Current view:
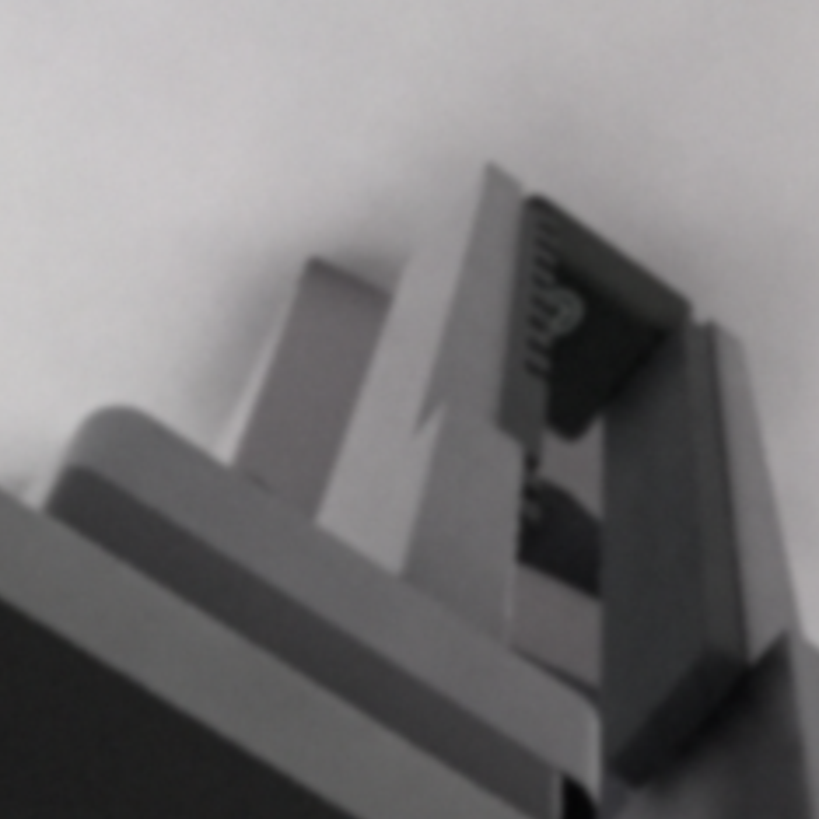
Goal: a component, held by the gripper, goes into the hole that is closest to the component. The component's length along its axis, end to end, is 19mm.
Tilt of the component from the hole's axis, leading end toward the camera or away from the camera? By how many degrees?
Away, 1.7°
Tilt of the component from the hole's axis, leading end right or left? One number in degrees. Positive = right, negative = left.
-9.5
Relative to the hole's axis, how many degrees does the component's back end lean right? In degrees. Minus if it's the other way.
9.5
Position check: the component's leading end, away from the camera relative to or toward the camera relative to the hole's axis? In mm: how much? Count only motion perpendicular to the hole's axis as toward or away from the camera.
Toward, 7.8 mm
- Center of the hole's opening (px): [533, 519]
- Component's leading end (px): [489, 400]
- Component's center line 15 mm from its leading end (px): [592, 283]
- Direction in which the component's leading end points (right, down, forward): [-0.63, 0.73, 0.28]
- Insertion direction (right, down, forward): [-0.50, 0.83, 0.26]
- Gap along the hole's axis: 11.9 mm
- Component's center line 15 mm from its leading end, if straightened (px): [570, 265]
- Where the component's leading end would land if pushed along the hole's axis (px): [428, 503]
